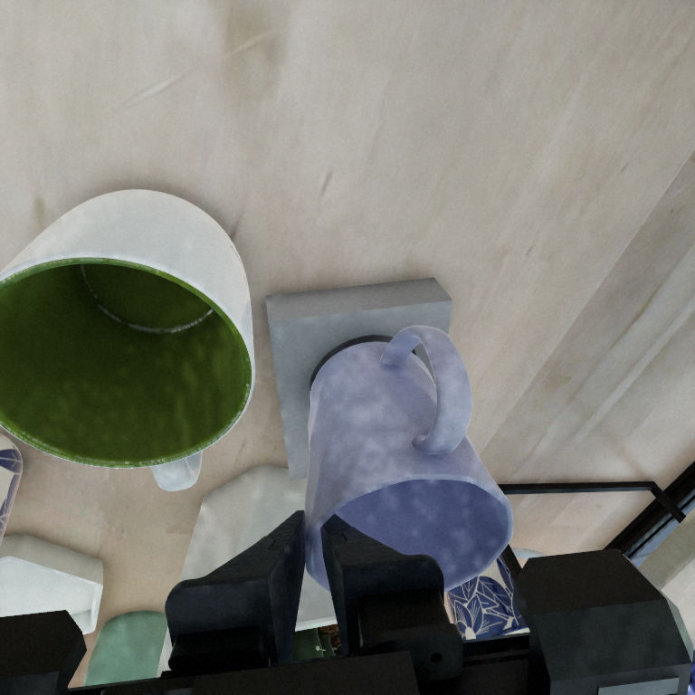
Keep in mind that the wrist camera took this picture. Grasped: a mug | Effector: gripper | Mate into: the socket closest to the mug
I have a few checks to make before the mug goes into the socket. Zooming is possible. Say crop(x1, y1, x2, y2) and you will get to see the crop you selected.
crop(220, 150, 620, 550)
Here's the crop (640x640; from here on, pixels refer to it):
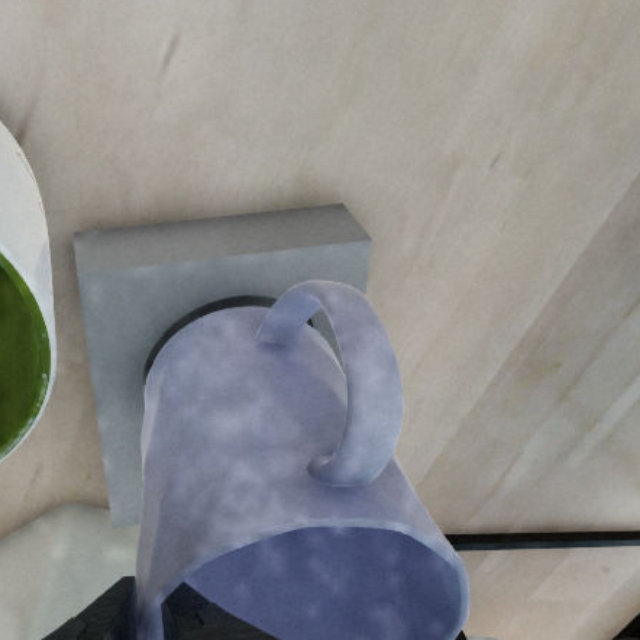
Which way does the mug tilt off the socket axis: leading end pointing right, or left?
Right
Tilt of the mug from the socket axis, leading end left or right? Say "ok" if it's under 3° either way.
Right
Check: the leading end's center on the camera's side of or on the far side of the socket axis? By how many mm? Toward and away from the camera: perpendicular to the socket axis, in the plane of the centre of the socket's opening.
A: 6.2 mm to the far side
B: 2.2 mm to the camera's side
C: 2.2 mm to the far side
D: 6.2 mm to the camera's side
D
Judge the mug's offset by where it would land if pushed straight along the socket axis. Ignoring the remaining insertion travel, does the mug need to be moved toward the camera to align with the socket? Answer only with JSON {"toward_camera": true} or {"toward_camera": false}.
{"toward_camera": false}
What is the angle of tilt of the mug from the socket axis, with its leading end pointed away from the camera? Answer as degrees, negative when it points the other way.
2
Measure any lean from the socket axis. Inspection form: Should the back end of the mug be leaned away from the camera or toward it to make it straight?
The back end should be leaned 2° away from the camera.
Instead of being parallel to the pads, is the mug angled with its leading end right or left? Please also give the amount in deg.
Left, 1°
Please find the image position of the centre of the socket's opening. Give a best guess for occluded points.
(235, 374)
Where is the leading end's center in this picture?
(240, 384)
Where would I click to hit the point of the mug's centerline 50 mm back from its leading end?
(266, 486)
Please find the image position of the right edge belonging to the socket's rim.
(324, 342)
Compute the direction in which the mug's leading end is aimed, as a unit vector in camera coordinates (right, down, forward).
[-0.12, -0.55, 0.83]
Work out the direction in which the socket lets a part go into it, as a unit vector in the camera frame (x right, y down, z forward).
[-0.20, -0.56, 0.81]
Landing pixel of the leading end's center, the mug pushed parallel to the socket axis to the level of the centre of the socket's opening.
(232, 362)
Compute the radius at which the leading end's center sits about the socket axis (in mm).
6.2 mm
